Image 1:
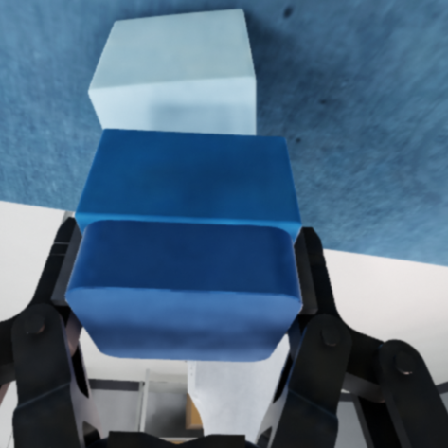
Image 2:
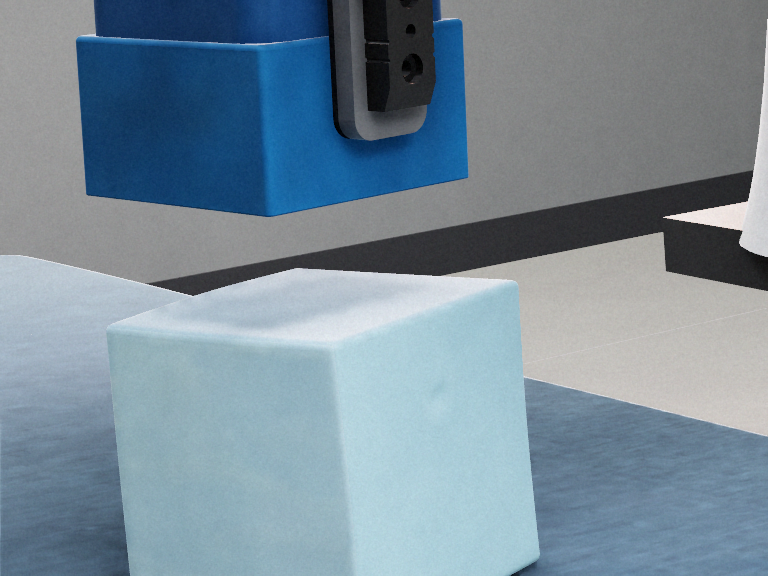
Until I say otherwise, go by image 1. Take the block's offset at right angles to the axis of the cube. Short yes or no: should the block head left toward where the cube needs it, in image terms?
Yes
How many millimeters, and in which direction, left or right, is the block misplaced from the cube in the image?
4.9 mm, right
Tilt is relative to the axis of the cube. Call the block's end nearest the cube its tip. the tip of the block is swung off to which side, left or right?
right
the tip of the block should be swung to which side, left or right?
left
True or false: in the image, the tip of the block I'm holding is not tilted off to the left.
True
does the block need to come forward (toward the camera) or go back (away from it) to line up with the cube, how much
back, 2.8 mm
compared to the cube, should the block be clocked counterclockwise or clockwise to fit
counterclockwise
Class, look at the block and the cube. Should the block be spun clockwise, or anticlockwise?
anticlockwise
